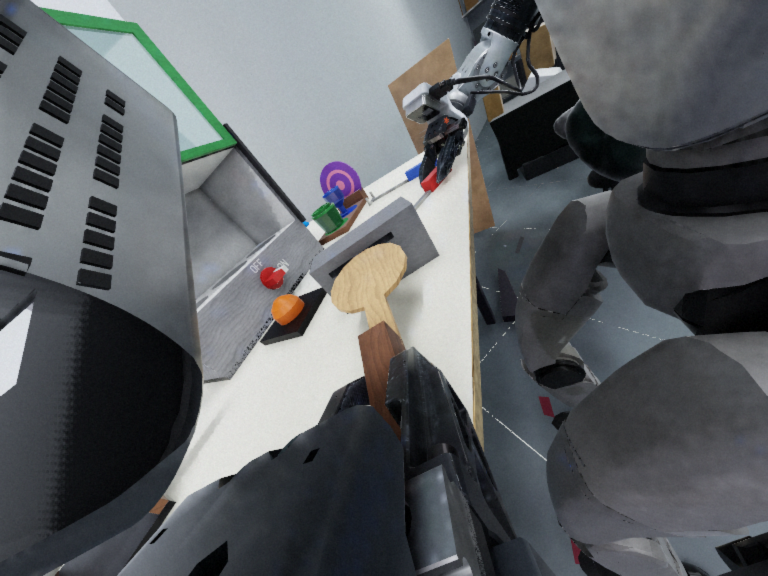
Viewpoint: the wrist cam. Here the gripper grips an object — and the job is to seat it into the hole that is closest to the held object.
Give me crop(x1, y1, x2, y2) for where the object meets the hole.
crop(280, 200, 460, 380)
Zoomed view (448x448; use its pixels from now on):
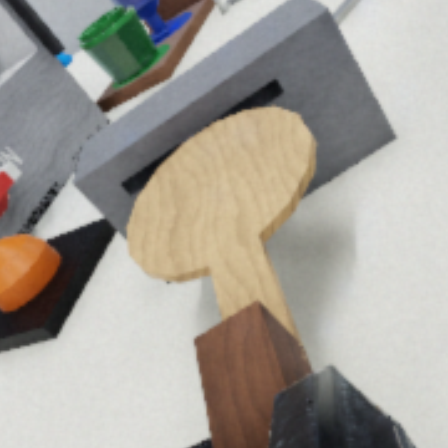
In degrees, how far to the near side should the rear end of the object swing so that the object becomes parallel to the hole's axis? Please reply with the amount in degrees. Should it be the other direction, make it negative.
7
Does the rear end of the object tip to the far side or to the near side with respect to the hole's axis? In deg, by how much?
far side, 7 deg
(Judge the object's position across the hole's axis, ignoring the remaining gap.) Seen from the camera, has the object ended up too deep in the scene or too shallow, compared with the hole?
Too shallow
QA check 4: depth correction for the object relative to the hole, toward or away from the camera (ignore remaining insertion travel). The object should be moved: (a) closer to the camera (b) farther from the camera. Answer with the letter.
b
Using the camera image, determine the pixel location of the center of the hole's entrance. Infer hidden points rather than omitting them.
(200, 138)
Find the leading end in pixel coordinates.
(200, 137)
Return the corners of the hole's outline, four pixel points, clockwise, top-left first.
(119, 184), (275, 77), (284, 92), (130, 196)
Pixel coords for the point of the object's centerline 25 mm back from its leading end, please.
(211, 173)
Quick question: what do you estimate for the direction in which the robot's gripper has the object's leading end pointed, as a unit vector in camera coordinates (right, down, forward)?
[-0.22, -0.58, 0.78]
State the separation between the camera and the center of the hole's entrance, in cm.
21.5 cm
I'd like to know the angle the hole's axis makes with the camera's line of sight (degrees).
22 deg
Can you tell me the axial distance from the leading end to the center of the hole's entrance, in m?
0.005 m
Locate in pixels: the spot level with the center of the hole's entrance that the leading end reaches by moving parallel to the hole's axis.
(199, 132)
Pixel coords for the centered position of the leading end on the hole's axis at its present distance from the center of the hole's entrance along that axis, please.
(201, 143)
